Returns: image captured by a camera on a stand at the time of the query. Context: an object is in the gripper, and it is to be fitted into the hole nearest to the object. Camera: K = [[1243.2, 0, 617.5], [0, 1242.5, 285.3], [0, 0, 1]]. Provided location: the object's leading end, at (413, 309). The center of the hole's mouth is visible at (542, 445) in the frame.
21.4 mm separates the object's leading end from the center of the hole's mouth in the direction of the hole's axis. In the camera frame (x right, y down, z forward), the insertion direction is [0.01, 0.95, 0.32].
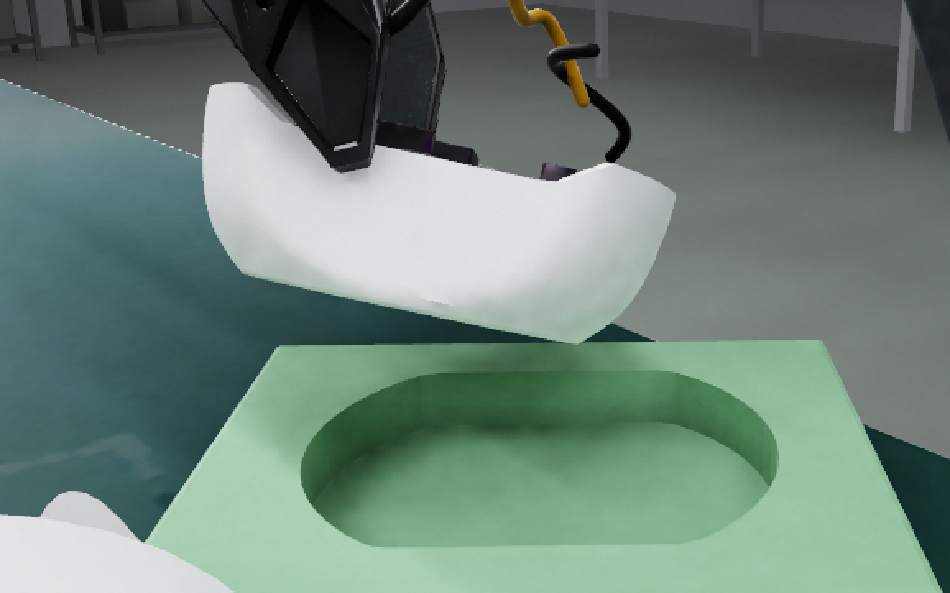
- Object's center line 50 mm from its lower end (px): (474, 32)
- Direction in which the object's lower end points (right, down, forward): [-0.21, 0.98, -0.04]
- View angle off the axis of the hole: 64°
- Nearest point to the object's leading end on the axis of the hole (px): (538, 329)
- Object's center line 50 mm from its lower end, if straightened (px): (395, 19)
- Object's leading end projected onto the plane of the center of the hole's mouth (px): (420, 420)

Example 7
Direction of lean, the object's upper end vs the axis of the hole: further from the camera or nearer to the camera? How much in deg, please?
Further, 19°

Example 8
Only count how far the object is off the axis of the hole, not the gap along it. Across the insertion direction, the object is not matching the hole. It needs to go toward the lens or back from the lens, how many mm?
Toward the lens, 13.4 mm.

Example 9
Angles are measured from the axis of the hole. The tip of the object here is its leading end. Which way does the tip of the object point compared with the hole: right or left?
Left

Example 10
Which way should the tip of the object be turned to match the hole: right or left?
Right
